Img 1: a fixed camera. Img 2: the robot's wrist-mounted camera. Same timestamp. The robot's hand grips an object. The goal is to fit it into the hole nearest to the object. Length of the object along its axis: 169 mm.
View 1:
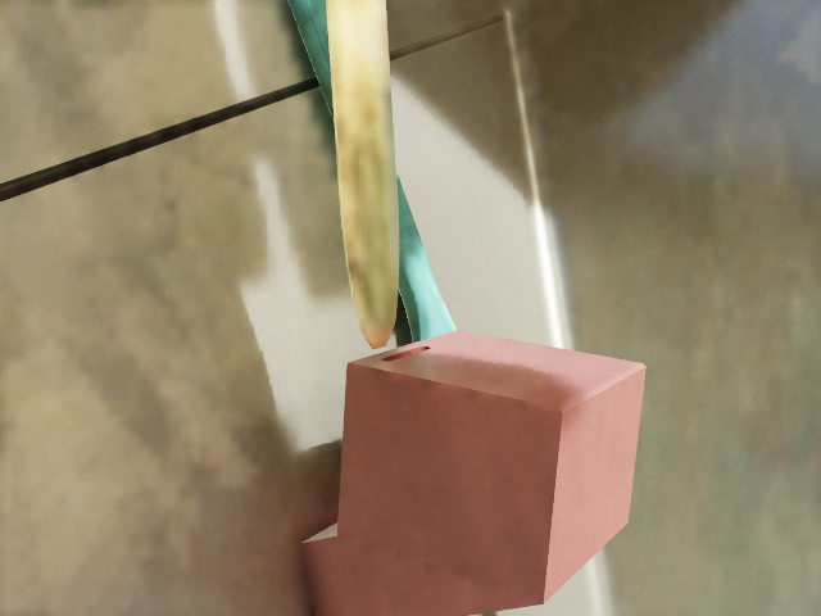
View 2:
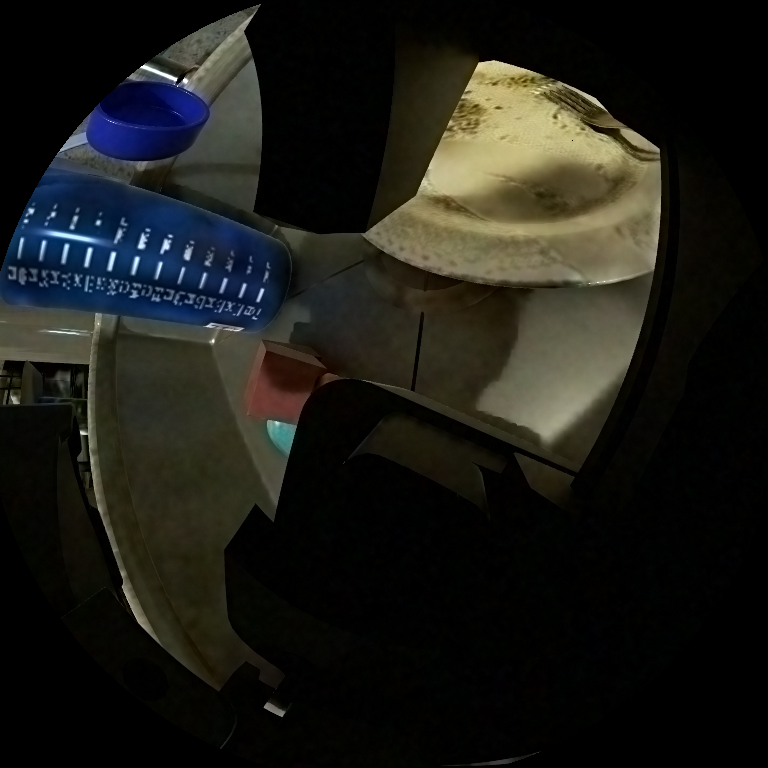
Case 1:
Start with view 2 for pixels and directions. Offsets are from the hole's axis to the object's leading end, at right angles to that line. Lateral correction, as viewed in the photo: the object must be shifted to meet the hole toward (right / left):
Left
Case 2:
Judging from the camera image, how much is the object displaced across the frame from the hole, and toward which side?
5 mm toward the right
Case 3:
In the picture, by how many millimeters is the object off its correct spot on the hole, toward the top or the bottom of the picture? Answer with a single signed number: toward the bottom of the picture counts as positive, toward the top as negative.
-6 mm
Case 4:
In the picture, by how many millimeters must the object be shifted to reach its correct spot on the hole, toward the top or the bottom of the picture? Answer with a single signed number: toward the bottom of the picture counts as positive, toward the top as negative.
+6 mm
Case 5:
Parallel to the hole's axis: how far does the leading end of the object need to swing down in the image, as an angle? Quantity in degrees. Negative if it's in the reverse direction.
6.9
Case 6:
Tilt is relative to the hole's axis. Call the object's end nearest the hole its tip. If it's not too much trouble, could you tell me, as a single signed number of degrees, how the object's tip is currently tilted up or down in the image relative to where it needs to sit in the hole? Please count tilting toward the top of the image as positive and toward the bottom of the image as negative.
+6.9°
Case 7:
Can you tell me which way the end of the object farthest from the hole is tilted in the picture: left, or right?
Right
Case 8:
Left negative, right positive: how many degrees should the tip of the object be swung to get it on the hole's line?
7.3°
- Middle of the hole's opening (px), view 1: x=406, y=353
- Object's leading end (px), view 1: x=379, y=348
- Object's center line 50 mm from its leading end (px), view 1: x=363, y=63
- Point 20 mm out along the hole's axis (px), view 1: x=414, y=245
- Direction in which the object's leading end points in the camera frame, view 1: [0.05, 1.00, 0.05]
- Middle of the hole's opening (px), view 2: x=314, y=387
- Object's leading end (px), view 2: x=321, y=378
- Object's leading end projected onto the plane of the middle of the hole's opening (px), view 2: x=320, y=377
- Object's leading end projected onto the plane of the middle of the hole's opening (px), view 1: x=378, y=358
